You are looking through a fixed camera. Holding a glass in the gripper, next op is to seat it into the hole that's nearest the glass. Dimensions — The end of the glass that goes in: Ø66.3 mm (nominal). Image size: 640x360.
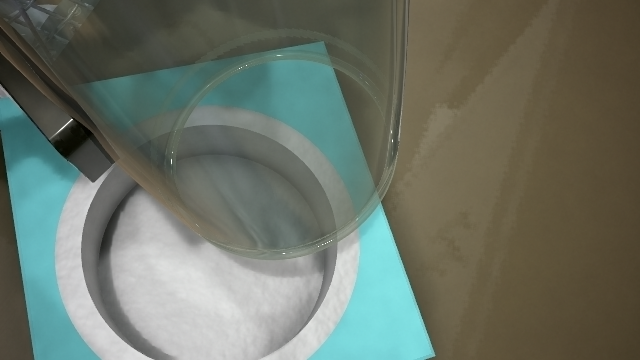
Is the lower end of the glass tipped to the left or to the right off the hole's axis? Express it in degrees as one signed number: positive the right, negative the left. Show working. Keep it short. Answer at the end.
Lower end at (280, 149)
50 mm back along its center line: (233, 30)
If it were straight, that would be at (304, 46)
The difference has a component of 72.6 px to the left
At about 5.14 px/mm, that's 72.6 / 5.14 = 14.1 mm
Its top leans asin(14.1 / 50) = 16° that way, so its lower end points to the right
So: 16
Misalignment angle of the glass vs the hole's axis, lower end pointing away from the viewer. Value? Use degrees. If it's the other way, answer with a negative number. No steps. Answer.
-3
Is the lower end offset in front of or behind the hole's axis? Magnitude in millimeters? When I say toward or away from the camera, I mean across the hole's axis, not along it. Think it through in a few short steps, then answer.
Lower end at (280, 149), hole at (214, 238)
Gap along the axis ≈ 15.5 mm
Pushed straight in, it lands at (275, 169)
Its miss has a component of 74.6 px away from the viewer
Scale that way ≈ 3.25 px/mm
Offset = 74.6 / 3.25 = 23.0 mm
So: Behind, 23.0 mm
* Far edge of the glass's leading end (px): (291, 54)
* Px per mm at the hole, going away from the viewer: 3.4
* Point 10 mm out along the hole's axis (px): (213, 228)
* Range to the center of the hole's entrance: 16.5 cm
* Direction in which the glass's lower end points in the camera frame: [0.12, 0.42, 0.90]
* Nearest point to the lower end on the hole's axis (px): (213, 222)
